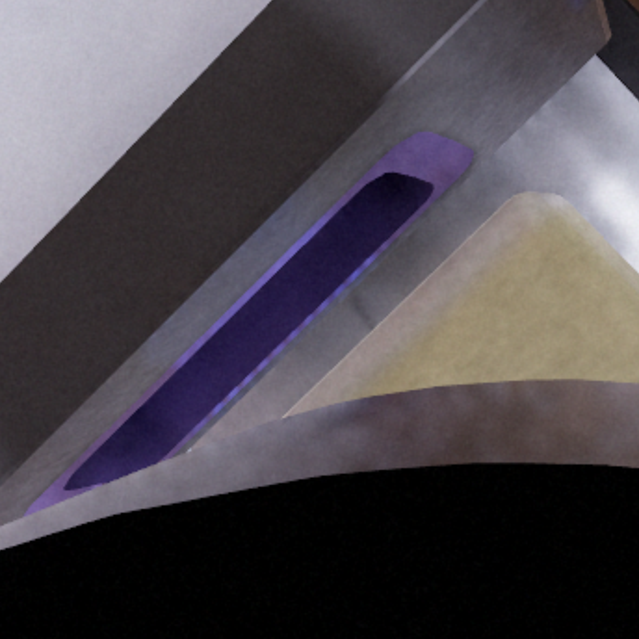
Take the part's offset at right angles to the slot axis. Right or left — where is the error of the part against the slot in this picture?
Right

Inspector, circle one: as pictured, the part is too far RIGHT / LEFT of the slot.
Right

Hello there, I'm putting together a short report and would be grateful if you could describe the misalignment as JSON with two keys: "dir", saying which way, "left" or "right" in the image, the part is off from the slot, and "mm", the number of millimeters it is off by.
{"dir": "right", "mm": 17.7}

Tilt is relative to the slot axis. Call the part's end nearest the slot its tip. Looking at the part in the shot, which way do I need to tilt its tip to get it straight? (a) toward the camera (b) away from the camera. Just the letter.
b

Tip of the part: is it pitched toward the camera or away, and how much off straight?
Toward, 5°
